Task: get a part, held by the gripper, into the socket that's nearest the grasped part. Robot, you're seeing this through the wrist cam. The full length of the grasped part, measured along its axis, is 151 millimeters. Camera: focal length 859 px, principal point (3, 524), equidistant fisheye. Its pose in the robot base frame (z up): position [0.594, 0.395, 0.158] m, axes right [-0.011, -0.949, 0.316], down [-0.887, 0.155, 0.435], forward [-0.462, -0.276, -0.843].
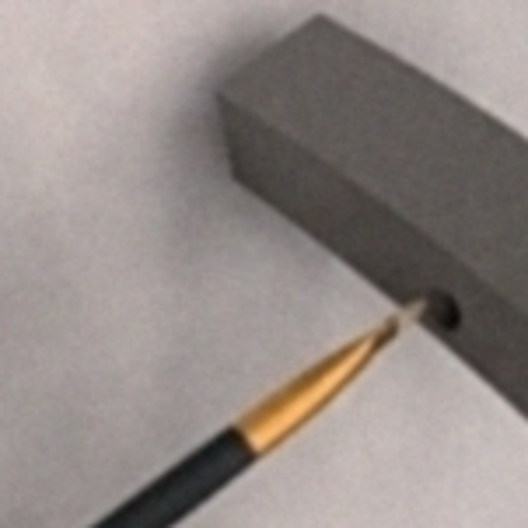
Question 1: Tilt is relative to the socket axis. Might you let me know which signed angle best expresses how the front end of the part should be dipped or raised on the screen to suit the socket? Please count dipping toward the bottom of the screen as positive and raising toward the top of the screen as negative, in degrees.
-4°
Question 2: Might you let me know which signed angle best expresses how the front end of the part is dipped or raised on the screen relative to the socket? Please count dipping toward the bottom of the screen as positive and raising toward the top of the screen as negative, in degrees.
+4°
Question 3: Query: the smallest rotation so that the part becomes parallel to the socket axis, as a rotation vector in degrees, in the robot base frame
[2, 1, 3]
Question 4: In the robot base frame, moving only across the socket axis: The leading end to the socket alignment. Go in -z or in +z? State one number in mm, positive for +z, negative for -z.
2.0
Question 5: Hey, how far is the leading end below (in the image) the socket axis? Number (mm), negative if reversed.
-3.1
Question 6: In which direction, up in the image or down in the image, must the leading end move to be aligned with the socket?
down
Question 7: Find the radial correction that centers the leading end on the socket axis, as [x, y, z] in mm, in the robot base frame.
[-1.9, -1.4, 2.0]
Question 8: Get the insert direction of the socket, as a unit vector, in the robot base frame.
[0.59, -0.81, 0.00]
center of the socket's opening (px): (443, 309)
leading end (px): (425, 302)
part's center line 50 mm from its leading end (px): (207, 470)
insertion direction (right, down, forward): [0.76, -0.65, -0.05]
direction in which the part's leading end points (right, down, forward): [0.80, -0.59, -0.06]
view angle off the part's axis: 62°
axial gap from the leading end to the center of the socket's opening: 1.7 mm
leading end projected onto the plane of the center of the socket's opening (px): (431, 296)
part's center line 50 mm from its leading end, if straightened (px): (221, 487)
